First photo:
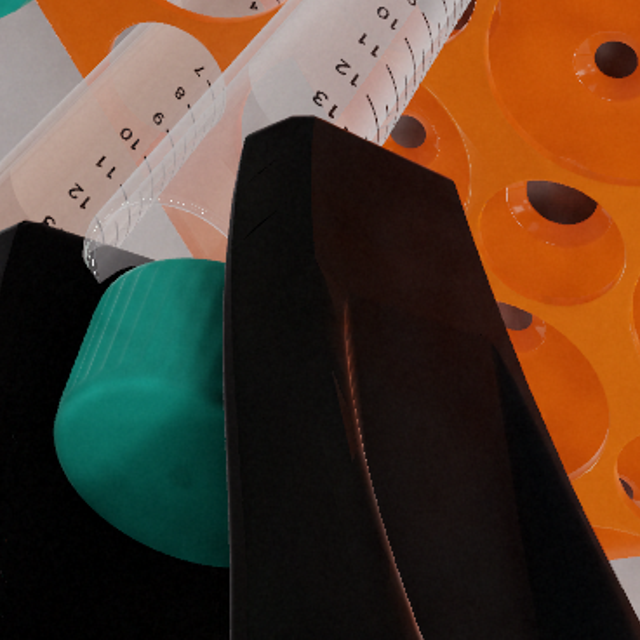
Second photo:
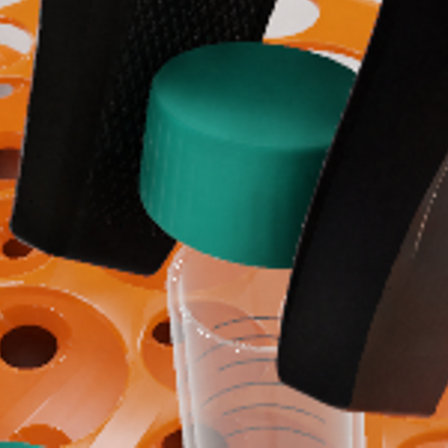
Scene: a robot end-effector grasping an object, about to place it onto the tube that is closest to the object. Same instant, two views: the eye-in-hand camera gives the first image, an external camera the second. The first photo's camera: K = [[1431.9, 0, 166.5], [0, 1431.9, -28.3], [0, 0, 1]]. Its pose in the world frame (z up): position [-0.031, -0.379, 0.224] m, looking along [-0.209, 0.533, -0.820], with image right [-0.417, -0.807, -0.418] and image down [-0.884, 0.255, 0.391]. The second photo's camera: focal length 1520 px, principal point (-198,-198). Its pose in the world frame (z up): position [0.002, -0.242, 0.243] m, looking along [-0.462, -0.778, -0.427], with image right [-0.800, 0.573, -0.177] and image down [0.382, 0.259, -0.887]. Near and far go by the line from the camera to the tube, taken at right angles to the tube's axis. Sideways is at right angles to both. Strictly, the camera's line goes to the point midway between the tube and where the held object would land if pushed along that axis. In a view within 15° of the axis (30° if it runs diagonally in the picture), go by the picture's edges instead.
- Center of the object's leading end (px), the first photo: (226,360)
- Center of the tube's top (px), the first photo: (174,282)
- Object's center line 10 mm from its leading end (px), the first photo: (186,465)
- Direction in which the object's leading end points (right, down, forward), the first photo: [0.32, -0.53, 0.78]
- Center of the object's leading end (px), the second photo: (258,199)
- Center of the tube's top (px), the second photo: (261,284)
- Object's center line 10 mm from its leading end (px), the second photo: (264,103)
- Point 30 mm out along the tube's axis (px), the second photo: (243,4)
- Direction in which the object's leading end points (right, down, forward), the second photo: [0.05, 0.95, 0.32]
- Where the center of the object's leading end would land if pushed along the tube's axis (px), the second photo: (260,232)
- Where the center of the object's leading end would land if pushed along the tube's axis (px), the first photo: (245,330)
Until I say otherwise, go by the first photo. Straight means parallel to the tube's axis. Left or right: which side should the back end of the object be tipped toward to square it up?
Left
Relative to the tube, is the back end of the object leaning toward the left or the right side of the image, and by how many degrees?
Toward the right side, 9 degrees
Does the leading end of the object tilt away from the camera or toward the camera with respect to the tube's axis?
Toward
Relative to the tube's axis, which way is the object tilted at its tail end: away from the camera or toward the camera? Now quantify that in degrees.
Away, 5 degrees
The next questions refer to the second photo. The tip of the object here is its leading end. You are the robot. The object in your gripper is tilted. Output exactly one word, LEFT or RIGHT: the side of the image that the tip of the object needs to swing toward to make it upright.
RIGHT
